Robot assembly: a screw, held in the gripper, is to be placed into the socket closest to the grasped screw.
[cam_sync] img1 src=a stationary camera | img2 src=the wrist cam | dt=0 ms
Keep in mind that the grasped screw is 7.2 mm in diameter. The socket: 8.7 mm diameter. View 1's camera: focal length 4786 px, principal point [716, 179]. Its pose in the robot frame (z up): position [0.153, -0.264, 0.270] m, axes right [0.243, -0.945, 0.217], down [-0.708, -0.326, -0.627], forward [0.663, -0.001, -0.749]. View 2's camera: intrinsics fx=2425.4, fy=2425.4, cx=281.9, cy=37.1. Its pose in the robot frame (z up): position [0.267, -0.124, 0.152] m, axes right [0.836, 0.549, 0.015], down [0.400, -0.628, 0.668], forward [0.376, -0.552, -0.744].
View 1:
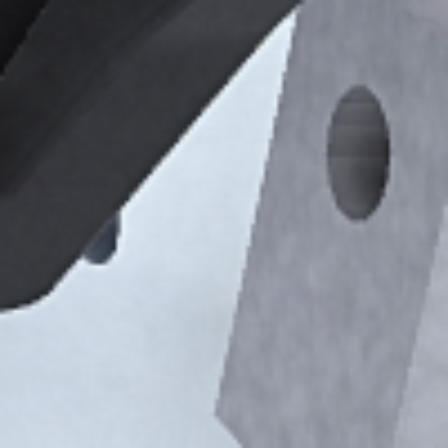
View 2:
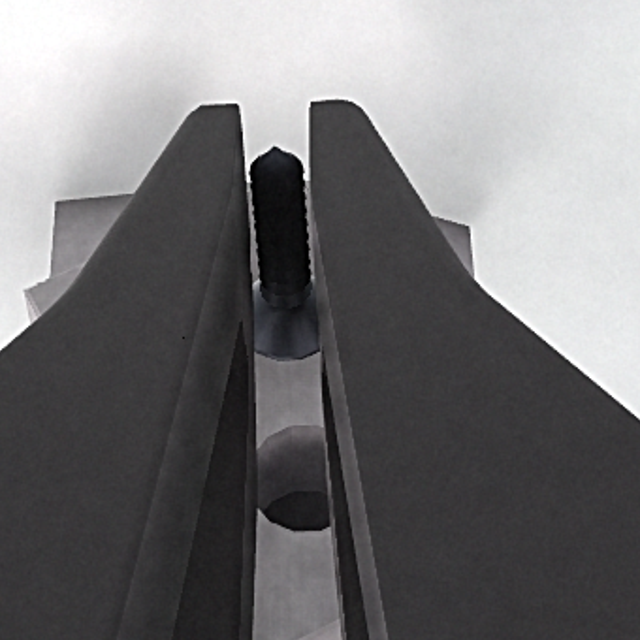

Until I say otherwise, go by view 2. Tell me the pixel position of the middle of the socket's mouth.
[305, 477]

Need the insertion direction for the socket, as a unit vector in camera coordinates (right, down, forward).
[0.02, 0.58, 0.81]

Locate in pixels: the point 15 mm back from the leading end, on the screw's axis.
[277, 184]

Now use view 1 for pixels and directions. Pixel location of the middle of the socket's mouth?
[358, 154]

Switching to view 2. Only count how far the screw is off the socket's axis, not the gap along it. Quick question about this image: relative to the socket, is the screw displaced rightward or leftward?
It's displaced leftward.

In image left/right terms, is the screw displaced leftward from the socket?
Yes

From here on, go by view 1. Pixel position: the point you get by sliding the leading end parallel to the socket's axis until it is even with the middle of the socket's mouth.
[338, 206]

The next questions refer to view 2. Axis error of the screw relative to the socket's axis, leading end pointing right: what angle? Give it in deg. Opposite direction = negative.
+2

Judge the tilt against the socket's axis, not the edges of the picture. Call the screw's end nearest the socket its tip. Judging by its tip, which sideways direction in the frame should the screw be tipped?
Left

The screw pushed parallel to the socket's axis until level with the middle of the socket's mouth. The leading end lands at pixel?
[292, 427]

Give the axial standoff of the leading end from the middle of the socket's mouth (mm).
16.7 mm

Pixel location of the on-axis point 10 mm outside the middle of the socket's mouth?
[304, 415]

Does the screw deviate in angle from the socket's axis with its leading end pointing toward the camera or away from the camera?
Toward

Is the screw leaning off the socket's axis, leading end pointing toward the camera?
Yes

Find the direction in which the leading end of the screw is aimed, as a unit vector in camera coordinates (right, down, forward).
[0.05, 0.66, 0.75]

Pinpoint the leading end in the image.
[288, 318]

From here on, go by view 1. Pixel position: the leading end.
[98, 206]

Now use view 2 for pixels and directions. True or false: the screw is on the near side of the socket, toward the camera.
False

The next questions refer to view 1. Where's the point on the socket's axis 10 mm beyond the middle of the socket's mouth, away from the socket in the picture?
[214, 152]

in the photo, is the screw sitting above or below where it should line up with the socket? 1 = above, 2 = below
2
